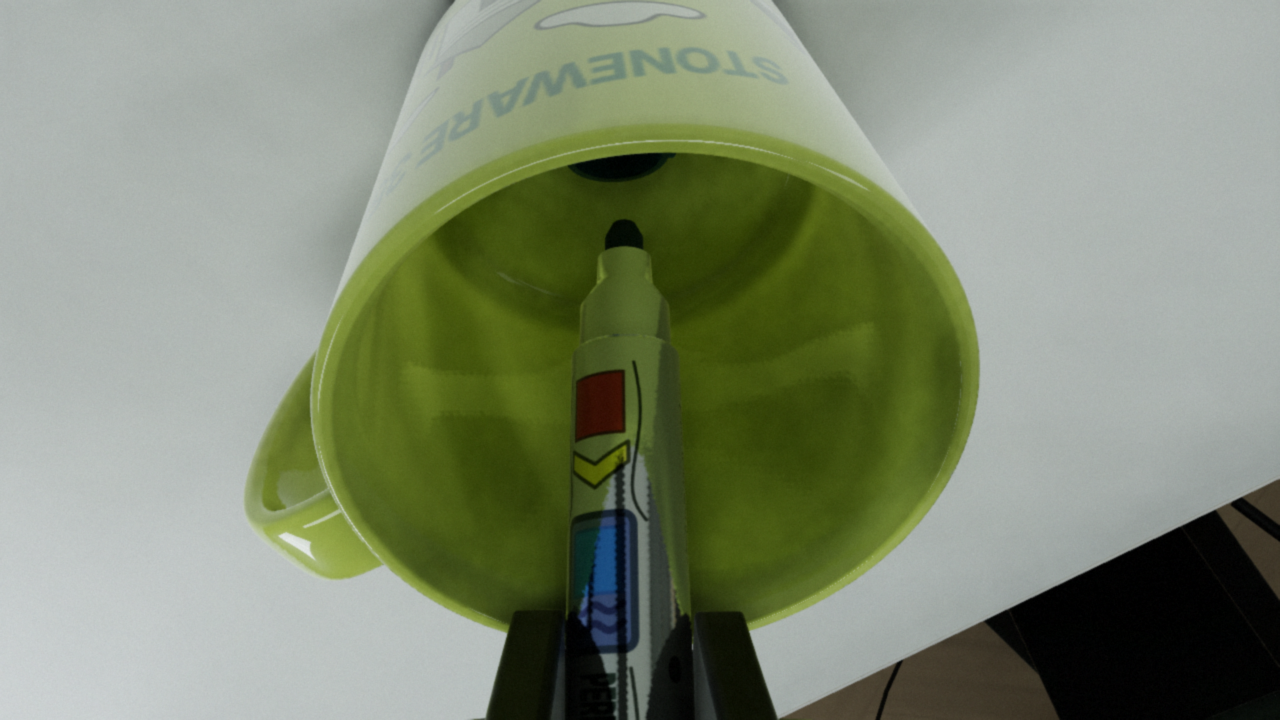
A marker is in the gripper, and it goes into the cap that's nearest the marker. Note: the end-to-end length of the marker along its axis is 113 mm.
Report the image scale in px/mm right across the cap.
5.9
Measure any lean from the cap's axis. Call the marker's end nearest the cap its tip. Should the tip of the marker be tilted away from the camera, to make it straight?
No
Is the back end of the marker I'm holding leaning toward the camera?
Yes.
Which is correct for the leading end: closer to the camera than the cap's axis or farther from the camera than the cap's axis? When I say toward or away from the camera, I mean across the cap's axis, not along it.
farther
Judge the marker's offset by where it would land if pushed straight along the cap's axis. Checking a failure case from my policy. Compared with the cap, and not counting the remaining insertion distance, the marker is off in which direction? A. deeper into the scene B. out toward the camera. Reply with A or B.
A
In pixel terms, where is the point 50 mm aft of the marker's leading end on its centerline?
[627, 511]
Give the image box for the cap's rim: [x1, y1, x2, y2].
[572, 131, 661, 178]
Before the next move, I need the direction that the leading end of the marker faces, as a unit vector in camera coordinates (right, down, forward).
[-0.02, -0.92, 0.39]
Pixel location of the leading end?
[623, 221]
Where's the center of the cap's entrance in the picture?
[617, 155]
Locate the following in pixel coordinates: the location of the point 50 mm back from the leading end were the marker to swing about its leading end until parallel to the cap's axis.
[647, 515]
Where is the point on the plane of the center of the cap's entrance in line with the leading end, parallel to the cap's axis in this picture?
[619, 166]
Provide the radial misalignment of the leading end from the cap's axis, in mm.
3 mm
